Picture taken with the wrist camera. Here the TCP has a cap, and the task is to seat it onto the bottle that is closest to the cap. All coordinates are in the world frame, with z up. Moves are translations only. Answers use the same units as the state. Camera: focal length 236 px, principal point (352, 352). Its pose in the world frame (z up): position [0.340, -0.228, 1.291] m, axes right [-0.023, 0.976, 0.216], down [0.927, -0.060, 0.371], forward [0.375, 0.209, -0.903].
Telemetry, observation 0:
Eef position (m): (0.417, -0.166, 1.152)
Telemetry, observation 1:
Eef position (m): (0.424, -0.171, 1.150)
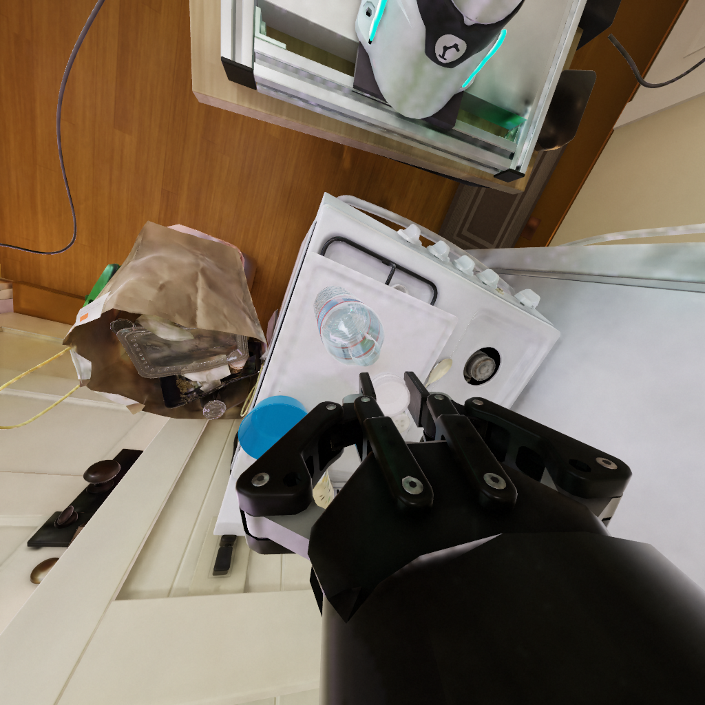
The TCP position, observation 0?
(0.417, -0.166, 1.152)

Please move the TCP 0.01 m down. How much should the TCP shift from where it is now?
(0.000, 0.000, -0.010)
